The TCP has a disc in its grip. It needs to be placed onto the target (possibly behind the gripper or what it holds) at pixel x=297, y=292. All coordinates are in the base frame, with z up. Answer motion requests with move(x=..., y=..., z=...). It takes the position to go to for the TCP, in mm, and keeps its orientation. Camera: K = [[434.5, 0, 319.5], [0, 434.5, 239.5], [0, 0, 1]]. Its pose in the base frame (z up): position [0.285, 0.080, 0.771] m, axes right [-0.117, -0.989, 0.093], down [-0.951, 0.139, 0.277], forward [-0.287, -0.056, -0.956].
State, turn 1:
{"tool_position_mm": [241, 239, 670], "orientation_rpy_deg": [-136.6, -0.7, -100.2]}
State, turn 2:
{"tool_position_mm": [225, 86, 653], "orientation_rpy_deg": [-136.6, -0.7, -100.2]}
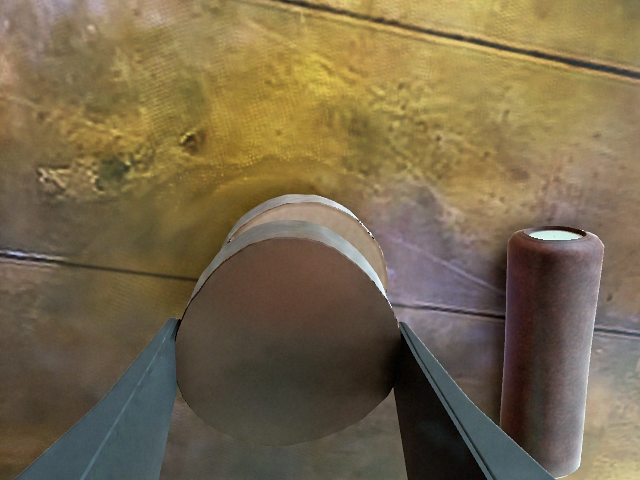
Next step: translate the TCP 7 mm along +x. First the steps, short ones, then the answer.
Now at [225, 86, 653]
Move by [7, 0, 0]
x: 225 + 7 = 232
y: 86 + 0 = 86
z: 653 + 0 = 653
Answer: move(x=232, y=86, z=653)
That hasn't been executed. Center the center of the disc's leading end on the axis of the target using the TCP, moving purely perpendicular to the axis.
move(x=224, y=82, z=653)
